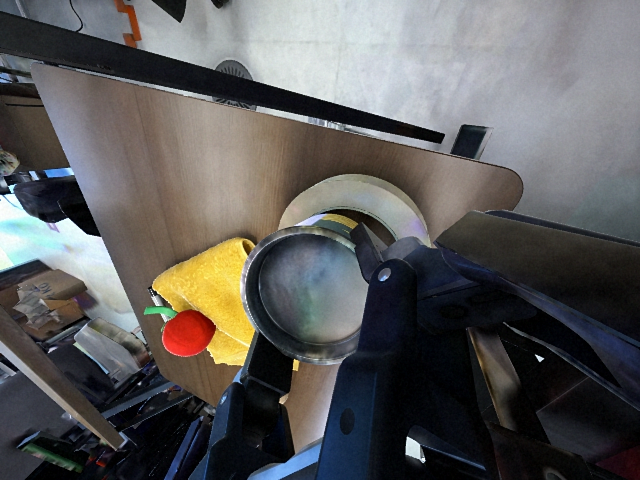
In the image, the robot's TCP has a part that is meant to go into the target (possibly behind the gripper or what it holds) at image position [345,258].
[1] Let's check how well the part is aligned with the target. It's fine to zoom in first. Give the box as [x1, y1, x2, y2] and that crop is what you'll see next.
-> [240, 80, 480, 320]
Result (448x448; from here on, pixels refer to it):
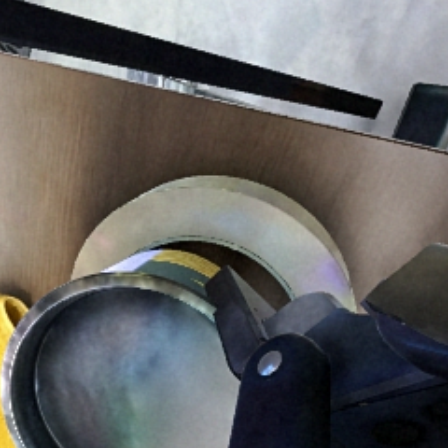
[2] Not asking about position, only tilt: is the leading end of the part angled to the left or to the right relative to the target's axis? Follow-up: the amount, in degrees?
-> Left, 2°
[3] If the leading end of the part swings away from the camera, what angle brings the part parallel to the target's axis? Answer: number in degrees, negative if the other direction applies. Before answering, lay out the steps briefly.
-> If it were straight, the part would be seen about 36° from end-on
It's seen about 21° from end-on
Its tail end leans 36 - 21 = 15° nearer to the camera, so its leading end points further from the camera
Answer: -15
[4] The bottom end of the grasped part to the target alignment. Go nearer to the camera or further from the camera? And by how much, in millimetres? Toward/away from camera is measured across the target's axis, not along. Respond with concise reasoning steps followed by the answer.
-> Leading end at (166, 334), target at (196, 333)
Gap along the axis ≈ 10.9 mm
Pushed straight in, it lands at (174, 320)
Its miss has a component of 1.9 px nearer to the camera
Scale that way ≈ 2.09 px/mm
Offset = 1.9 / 2.09 = 0.9 mm
Answer: Further, 0.9 mm
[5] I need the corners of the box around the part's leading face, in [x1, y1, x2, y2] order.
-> [86, 249, 254, 411]
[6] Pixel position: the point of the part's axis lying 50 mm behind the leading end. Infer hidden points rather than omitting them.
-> (134, 400)
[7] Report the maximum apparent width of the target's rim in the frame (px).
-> 196 px
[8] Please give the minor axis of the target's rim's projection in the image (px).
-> 161 px
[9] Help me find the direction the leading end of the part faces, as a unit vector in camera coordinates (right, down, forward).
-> [0.20, -0.24, 0.95]
